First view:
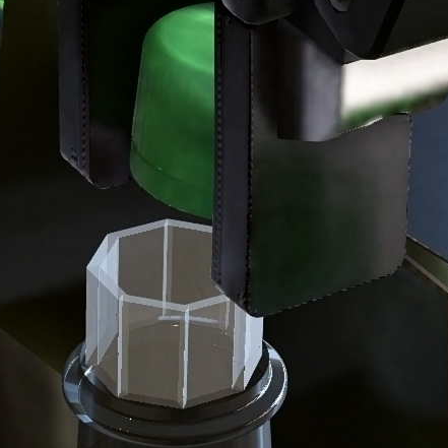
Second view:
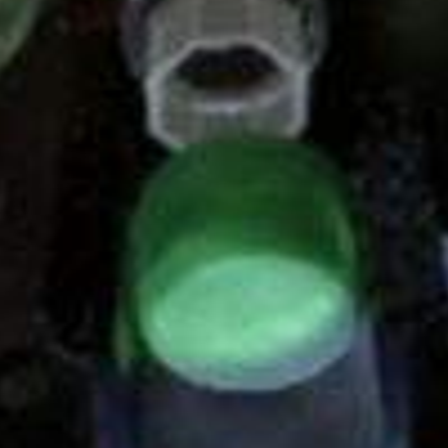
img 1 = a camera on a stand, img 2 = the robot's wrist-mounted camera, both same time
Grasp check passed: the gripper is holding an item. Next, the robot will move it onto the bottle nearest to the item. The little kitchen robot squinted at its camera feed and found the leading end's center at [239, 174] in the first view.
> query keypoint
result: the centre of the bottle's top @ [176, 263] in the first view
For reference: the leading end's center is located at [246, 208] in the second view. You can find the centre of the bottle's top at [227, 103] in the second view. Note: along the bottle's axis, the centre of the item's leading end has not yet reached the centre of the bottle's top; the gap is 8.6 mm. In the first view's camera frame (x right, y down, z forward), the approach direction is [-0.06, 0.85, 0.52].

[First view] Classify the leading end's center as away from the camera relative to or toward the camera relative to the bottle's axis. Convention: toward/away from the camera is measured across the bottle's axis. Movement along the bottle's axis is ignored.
Away
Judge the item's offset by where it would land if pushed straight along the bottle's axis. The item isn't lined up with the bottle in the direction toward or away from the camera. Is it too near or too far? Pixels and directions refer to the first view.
Too far
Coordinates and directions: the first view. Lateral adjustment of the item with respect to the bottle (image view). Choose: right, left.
Left
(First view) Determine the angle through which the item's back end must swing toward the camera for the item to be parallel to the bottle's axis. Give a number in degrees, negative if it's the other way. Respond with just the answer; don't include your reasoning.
3
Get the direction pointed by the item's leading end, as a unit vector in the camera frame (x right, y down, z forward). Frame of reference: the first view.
[-0.14, 0.88, 0.46]
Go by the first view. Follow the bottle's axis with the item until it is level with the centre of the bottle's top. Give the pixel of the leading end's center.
[238, 238]
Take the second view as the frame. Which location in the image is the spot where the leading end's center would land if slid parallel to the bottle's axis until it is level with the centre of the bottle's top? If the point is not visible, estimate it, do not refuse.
[243, 161]
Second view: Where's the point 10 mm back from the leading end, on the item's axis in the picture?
[250, 274]
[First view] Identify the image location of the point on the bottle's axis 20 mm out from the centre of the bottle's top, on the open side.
[179, 111]
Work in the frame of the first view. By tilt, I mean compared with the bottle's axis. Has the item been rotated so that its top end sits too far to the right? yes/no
yes
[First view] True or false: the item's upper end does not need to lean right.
true
